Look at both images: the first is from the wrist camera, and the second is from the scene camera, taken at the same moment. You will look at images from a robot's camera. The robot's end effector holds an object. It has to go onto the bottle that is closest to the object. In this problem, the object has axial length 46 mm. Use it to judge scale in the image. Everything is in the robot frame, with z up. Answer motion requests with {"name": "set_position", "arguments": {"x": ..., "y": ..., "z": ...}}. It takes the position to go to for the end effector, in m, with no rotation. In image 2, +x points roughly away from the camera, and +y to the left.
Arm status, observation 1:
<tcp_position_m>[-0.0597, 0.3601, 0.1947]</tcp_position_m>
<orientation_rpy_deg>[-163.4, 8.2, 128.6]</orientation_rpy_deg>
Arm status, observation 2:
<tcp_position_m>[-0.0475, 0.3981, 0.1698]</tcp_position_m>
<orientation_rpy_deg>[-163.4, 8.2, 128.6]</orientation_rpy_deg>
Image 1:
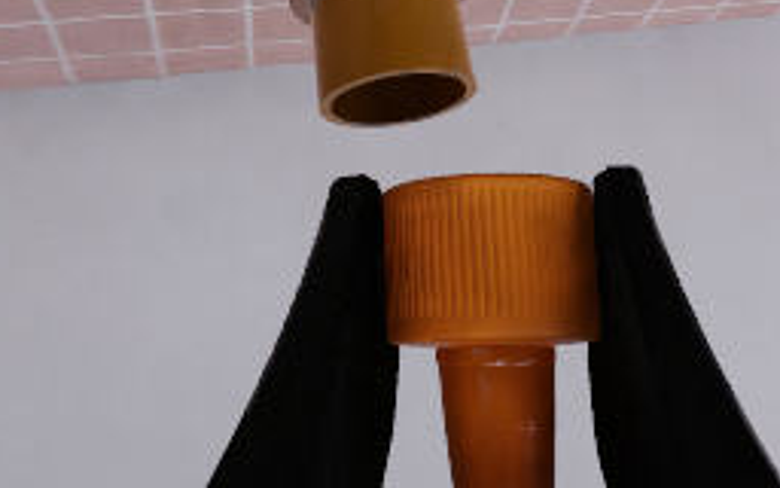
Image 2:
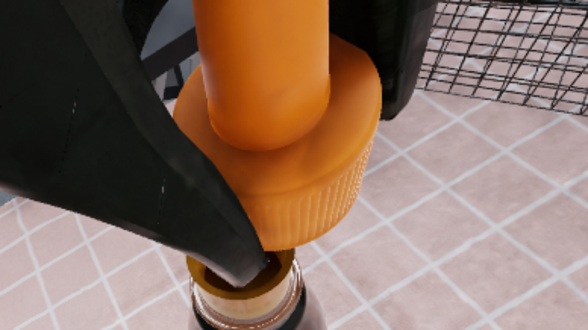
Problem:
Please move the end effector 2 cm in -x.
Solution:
{"name": "set_position", "arguments": {"x": -0.0675, "y": 0.3981, "z": 0.1698}}

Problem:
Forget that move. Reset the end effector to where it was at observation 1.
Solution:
{"name": "set_position", "arguments": {"x": -0.0597, "y": 0.3601, "z": 0.1947}}

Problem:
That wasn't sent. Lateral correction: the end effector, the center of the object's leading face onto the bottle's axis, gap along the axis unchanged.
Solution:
{"name": "set_position", "arguments": {"x": -0.0533, "y": 0.4074, "z": 0.1698}}
